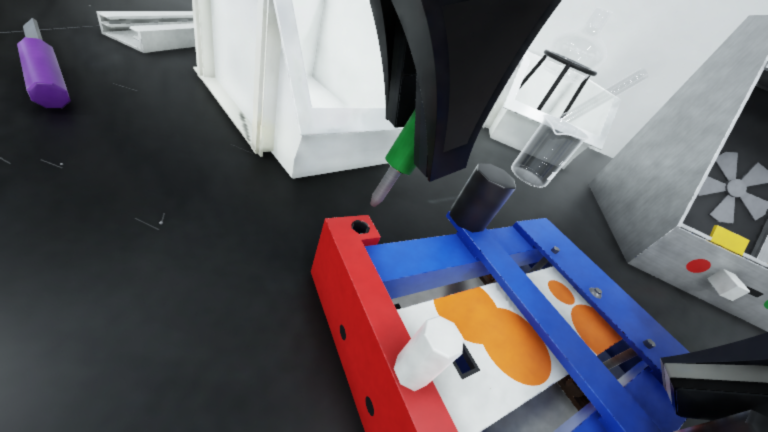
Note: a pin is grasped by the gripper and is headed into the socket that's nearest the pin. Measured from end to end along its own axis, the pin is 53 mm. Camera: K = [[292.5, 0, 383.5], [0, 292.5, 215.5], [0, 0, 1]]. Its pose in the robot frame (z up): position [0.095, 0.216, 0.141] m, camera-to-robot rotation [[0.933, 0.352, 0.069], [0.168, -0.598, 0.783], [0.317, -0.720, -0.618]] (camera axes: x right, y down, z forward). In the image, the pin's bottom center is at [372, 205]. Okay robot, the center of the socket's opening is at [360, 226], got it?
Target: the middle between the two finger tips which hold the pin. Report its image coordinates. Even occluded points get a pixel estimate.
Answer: [421, 142]
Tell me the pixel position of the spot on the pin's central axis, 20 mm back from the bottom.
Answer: [393, 173]
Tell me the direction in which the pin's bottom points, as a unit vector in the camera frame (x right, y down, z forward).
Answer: [-0.51, 0.73, 0.45]
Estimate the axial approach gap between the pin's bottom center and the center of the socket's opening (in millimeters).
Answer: 8
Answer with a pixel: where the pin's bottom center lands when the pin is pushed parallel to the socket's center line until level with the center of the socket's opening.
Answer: [367, 217]
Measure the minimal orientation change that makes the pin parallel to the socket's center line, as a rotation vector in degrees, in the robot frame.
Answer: [10, -11, 0]
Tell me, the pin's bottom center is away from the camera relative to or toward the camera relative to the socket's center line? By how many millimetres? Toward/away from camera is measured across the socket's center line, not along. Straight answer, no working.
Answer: 9 mm away
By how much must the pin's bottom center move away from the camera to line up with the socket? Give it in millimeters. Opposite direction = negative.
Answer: -9
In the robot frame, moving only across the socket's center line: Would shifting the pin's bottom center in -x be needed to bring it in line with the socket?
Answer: Yes
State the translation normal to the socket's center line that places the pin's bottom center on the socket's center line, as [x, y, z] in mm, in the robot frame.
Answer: [-1.7, -8.9, 0.0]
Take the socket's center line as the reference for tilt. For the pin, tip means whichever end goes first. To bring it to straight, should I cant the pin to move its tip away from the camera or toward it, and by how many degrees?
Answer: Tip away from the camera, 10°
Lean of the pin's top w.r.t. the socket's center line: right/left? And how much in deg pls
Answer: 11 degrees right
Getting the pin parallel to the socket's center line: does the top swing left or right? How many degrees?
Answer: 11 degrees left
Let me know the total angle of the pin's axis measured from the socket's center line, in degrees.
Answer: 15
